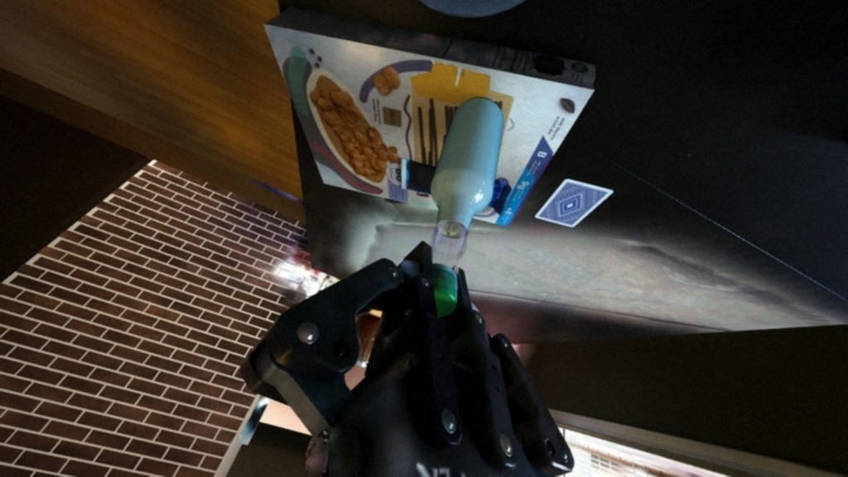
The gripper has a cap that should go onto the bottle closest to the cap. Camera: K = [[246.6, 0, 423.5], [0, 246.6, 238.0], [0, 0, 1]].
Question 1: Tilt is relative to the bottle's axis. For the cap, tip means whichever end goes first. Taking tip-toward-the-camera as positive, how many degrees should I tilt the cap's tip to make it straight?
23 degrees

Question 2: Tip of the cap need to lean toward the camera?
Yes

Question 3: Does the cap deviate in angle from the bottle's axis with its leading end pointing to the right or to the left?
left

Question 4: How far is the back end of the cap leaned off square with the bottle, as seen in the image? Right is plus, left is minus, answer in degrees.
8°

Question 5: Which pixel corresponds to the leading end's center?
(436, 278)

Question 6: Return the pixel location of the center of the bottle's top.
(441, 270)

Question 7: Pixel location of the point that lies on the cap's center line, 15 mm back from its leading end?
(435, 297)

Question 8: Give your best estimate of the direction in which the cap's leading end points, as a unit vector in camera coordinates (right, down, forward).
[0.08, -0.59, 0.80]

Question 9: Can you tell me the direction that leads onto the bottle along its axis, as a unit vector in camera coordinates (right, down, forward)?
[0.26, -0.83, 0.50]

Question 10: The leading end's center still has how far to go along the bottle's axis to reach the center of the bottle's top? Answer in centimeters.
0.62 cm
